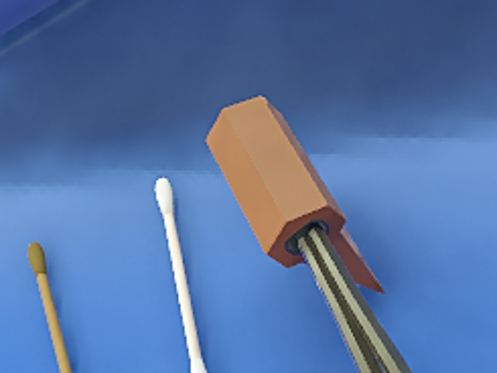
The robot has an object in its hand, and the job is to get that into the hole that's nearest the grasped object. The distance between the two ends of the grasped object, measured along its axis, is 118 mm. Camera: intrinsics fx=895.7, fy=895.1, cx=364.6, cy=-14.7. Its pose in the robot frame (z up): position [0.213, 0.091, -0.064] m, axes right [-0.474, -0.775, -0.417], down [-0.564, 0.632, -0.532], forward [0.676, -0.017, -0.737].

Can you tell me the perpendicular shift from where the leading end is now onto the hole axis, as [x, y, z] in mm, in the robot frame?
[0.0, 0.6, -0.2]

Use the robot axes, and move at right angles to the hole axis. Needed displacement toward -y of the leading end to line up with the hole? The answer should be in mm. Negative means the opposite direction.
-0.6

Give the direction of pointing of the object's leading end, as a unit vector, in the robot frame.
[1.00, 0.00, -0.07]

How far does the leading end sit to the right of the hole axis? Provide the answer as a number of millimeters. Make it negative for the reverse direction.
0.6

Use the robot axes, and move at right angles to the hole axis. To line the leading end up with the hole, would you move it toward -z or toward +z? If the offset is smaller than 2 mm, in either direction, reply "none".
none

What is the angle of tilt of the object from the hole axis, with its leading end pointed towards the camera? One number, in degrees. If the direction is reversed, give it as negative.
-4

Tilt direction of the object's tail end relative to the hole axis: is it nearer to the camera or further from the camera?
nearer

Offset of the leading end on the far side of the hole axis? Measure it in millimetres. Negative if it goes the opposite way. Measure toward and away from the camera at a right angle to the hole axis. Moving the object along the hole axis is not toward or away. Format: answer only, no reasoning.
-0.3

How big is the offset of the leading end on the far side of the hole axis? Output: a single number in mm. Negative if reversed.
-0.3
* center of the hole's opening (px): (307, 237)
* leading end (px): (311, 238)
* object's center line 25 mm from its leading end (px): (364, 336)
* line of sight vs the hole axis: 58°
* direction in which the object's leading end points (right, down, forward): [-0.44, -0.53, 0.73]
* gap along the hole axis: 1.0 mm
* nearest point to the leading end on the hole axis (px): (309, 240)
